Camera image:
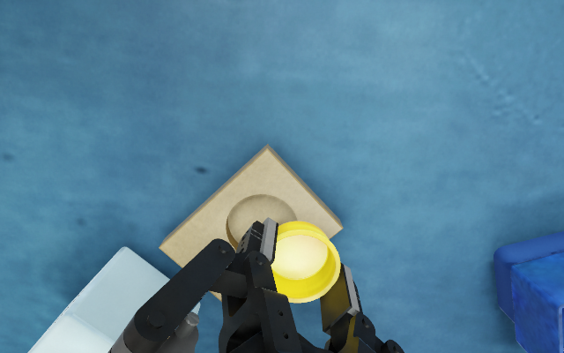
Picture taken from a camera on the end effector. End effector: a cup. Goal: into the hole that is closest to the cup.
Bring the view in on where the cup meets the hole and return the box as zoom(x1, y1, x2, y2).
zoom(190, 120, 410, 340)
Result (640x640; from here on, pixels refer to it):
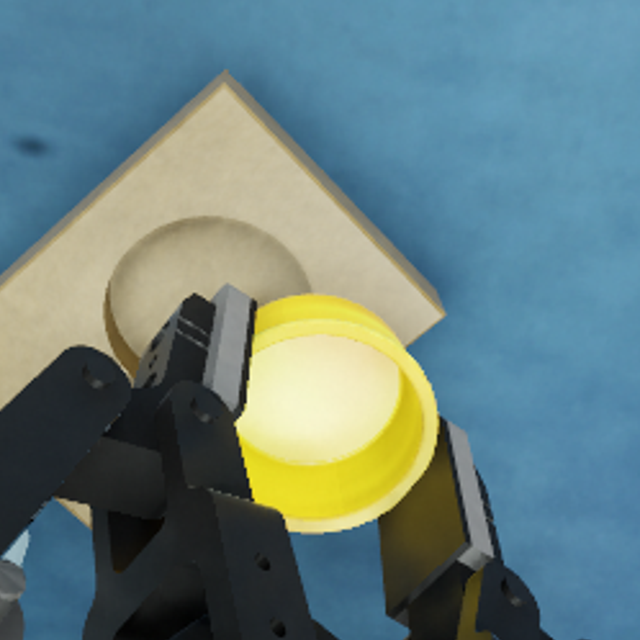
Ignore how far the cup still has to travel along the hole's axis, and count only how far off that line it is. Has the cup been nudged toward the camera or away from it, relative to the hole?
Away from it
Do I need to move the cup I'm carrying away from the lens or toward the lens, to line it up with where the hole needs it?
I need to move it toward the lens.
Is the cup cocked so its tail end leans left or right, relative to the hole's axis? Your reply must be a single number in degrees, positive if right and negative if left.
0.4
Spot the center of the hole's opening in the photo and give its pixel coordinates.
[209, 315]
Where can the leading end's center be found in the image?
[310, 381]
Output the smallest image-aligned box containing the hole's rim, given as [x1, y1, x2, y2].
[103, 216, 314, 407]
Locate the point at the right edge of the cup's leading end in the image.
[409, 379]
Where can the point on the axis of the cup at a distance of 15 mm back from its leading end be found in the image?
[315, 421]
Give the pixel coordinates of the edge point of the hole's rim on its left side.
[103, 317]
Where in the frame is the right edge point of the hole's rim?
[314, 313]
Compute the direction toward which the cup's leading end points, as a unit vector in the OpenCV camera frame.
[-0.02, -0.30, 0.95]
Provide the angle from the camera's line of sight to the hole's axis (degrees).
26.0°
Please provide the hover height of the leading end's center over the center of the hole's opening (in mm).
12.8 mm
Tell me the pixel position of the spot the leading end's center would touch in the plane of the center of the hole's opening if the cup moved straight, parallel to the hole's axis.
[307, 352]
